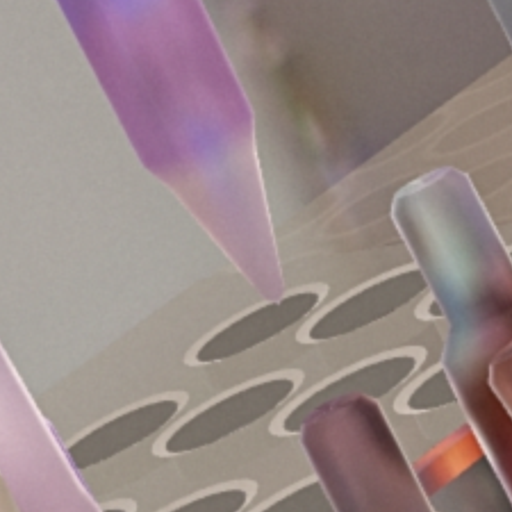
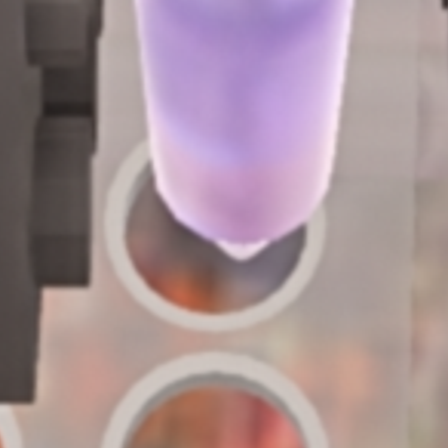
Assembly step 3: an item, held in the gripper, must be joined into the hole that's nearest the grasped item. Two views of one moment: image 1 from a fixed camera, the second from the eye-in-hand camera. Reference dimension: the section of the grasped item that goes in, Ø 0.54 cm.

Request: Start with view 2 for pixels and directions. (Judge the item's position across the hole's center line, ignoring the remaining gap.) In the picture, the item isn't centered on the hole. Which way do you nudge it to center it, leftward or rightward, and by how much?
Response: Leftward, 1.6 mm
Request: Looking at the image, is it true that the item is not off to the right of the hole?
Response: No
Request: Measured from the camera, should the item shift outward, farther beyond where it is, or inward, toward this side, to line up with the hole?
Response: Outward
